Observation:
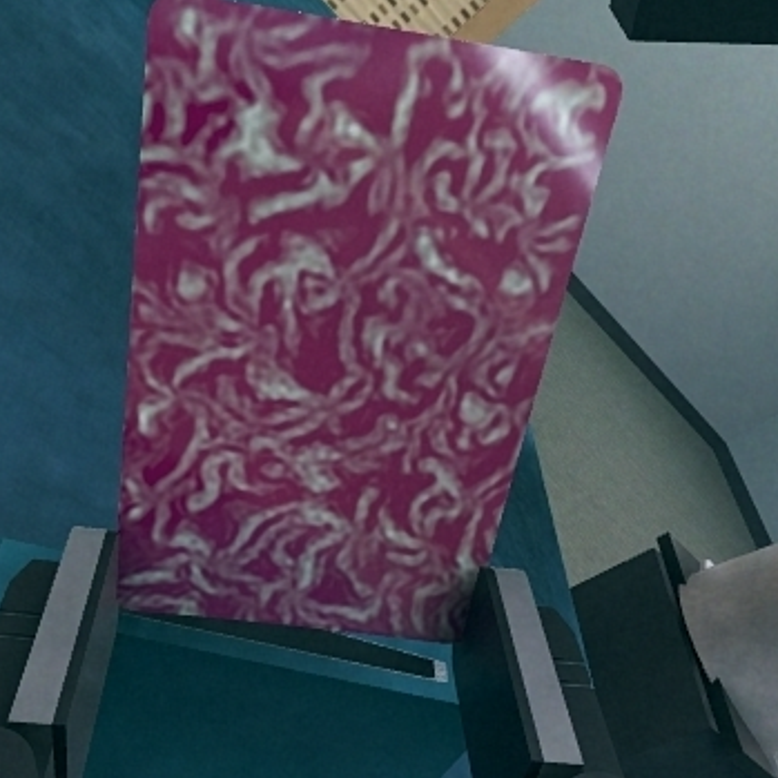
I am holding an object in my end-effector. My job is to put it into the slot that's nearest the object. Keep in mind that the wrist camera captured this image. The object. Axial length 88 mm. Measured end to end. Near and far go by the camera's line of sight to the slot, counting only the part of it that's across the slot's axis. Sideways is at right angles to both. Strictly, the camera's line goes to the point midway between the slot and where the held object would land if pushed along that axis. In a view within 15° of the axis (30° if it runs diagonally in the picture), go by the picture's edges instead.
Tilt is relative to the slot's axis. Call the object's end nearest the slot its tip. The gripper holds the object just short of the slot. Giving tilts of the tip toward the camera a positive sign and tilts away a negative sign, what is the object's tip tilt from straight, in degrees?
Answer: +13°
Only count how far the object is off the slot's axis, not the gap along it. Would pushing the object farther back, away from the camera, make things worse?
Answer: No
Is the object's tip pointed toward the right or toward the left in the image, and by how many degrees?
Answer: Toward the right, 15°
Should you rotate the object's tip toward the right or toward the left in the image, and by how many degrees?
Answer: Toward the left, 15°
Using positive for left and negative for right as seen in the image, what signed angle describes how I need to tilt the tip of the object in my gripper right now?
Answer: 15°
